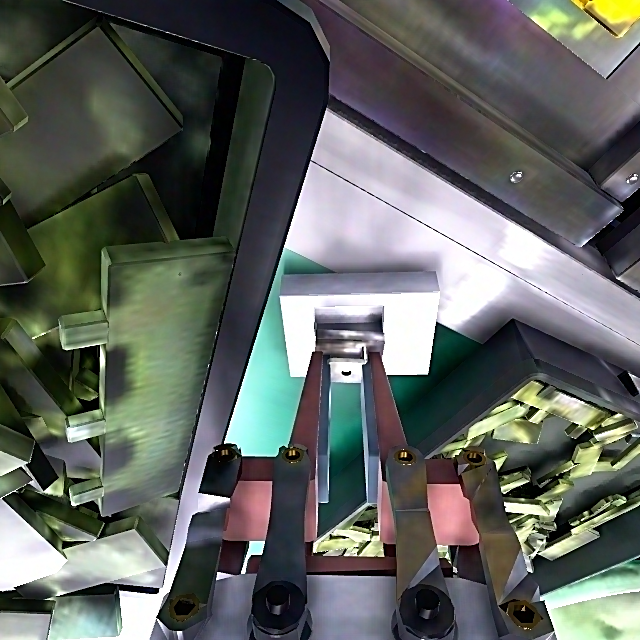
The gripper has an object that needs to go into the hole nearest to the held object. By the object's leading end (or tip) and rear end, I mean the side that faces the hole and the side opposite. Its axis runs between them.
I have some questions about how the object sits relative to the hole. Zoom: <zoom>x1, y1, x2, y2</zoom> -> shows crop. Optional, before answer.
<zoom>280, 290, 400, 410</zoom>
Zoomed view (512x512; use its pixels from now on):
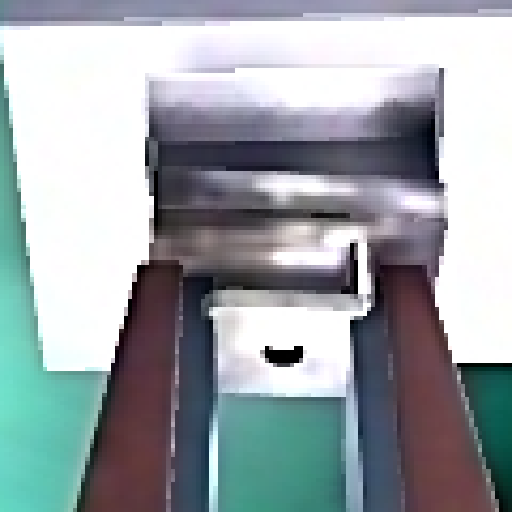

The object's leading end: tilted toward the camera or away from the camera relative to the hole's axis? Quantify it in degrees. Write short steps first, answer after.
Leading end at (294, 229)
10 mm back along its center line: (295, 312)
If it were straight, that would be at (296, 311)
The difference has a component of 1.2 px away from the camera
At about 7.3 px/mm, that's 1.2 / 7.3 = 0.2 mm
Its rear end leans asin(0.2 / 10) = 1° that way, so its leading end points toward the camera
Answer: Toward, 1°

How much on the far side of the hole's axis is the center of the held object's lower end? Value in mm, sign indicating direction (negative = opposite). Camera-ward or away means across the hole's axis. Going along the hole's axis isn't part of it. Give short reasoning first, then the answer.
Leading end at (294, 229), hole at (292, 135)
Gap along the axis ≈ 10.4 mm
Pushed straight in, it lands at (291, 151)
Its miss has a component of 15.8 px away from the camera
Scale that way ≈ 7.39 px/mm
Offset = 15.8 / 7.39 = 2.1 mm
Answer: 2.1

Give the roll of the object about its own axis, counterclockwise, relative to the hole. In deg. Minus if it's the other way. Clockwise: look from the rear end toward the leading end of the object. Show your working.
Across its leading end, its midline runs from (150, 223) to (437, 236)
Matched to the hole, that would run from (150, 231) to (438, 228)
So it's rolled about 5° clockwise
Answer: -5

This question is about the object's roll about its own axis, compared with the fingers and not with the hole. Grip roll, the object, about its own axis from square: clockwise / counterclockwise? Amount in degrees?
Clockwise, 4°
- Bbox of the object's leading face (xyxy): [148, 166, 447, 289]
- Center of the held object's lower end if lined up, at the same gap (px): (295, 214)
